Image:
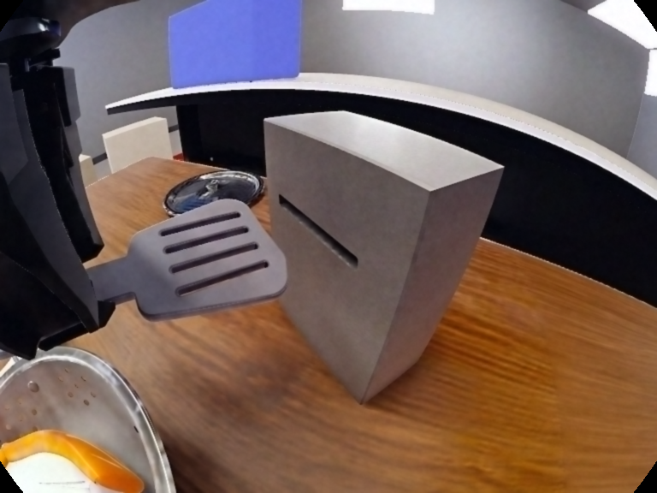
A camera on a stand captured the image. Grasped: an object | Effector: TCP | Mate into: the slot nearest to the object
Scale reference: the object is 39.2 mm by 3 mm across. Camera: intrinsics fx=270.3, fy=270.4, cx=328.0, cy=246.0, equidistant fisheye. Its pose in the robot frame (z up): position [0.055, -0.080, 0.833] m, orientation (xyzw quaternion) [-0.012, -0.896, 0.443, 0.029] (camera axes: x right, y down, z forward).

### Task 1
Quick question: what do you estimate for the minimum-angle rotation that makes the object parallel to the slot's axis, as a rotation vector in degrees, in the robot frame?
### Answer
[-3, 5, -1]
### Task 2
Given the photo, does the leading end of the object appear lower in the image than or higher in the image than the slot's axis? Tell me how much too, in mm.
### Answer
1 mm higher
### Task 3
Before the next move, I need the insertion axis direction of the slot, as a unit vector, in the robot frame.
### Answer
[-0.84, -0.55, 0.00]
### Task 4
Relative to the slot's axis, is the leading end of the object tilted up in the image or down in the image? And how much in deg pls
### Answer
3.9° down
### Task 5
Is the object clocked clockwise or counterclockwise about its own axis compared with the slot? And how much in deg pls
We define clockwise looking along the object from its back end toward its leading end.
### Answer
13.1° clockwise
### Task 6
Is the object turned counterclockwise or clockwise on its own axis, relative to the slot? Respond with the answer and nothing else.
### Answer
Clockwise
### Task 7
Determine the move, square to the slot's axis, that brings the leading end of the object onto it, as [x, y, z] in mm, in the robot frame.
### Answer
[-3.0, 4.6, 2.4]
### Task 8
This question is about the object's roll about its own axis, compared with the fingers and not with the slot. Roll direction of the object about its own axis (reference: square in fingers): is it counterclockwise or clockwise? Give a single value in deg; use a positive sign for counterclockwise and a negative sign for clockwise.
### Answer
-9.4
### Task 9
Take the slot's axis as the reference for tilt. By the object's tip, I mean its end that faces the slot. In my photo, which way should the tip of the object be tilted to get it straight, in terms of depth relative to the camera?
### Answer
Toward the camera
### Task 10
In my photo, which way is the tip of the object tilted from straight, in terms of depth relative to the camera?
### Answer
Away from the camera
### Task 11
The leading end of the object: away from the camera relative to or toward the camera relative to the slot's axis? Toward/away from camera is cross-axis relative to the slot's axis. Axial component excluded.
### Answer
Away
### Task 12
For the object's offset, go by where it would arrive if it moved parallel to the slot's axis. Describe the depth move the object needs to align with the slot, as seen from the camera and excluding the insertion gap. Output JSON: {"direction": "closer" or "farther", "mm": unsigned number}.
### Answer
{"direction": "closer", "mm": 6}
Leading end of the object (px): x=270, y=235
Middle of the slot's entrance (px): x=311, y=226
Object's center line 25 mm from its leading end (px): x=186, y=259
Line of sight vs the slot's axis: 62.9°
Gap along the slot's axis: 11 mm
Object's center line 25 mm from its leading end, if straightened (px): x=188, y=265
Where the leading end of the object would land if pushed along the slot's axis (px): x=301, y=224
